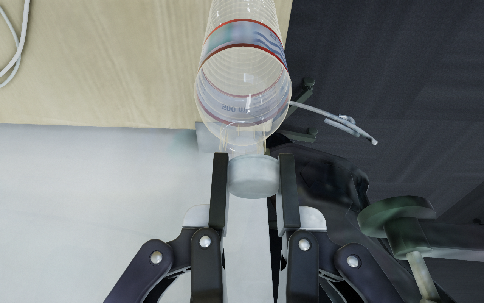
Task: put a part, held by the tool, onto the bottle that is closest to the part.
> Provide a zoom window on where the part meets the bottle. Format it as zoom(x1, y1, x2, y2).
zoom(180, 100, 290, 210)
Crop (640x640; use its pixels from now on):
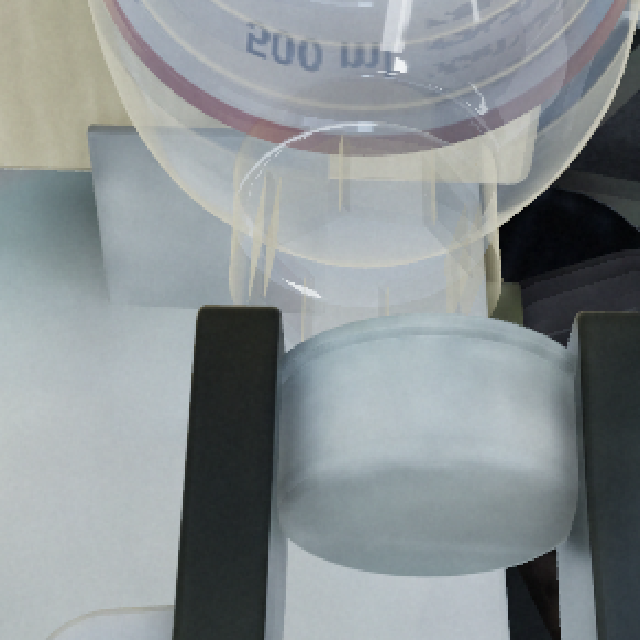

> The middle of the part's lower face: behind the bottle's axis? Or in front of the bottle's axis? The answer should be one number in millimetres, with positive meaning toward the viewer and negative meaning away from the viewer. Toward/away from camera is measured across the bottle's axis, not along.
-3

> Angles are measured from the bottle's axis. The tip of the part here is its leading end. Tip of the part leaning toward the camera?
Yes

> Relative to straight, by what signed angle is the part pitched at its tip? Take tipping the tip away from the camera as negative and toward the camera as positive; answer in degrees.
+9.7°
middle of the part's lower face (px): (426, 395)
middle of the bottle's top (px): (365, 288)
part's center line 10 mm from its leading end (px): (428, 498)
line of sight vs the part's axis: 61.9°
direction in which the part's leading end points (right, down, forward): [0.01, -0.85, 0.53]
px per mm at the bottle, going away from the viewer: 7.2
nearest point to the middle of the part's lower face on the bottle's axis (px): (365, 373)
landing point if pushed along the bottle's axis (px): (423, 310)
